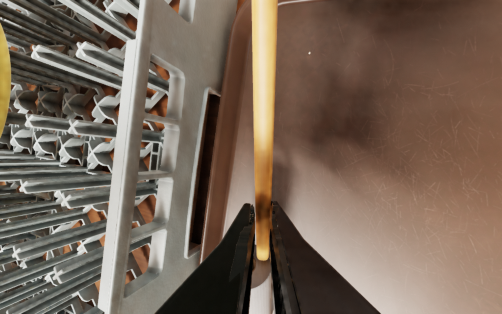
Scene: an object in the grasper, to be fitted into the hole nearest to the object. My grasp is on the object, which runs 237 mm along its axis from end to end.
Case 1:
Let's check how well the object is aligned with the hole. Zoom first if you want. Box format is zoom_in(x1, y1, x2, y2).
zoom_in(220, 210, 320, 310)
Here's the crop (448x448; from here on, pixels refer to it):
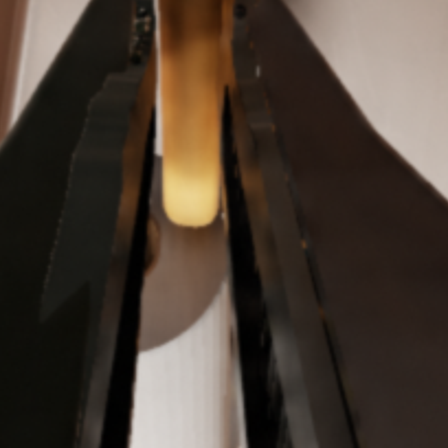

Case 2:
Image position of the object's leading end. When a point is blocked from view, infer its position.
(191, 205)

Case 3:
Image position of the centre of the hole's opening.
(119, 242)

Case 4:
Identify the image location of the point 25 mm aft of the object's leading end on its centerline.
(192, 69)

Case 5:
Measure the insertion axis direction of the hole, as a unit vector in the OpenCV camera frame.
[0.04, 0.87, 0.49]

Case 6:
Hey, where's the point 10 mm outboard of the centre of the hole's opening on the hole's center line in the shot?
(114, 190)

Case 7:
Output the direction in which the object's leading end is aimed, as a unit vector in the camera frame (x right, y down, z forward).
[0.02, 0.86, 0.51]

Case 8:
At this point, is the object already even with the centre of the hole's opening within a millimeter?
Yes

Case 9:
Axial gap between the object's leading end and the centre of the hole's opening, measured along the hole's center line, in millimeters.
0.1 mm

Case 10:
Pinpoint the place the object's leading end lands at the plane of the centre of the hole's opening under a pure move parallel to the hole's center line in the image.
(191, 205)

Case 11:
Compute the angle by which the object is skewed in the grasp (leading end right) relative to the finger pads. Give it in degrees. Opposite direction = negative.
1.1

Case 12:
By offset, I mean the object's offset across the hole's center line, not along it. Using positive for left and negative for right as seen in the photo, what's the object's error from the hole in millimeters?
-9.4 mm

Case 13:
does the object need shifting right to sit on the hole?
no

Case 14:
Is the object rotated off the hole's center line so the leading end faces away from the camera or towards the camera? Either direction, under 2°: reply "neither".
neither

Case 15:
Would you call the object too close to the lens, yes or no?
No

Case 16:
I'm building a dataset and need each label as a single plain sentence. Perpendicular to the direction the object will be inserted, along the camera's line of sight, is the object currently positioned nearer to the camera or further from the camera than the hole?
It is positioned further from the camera.
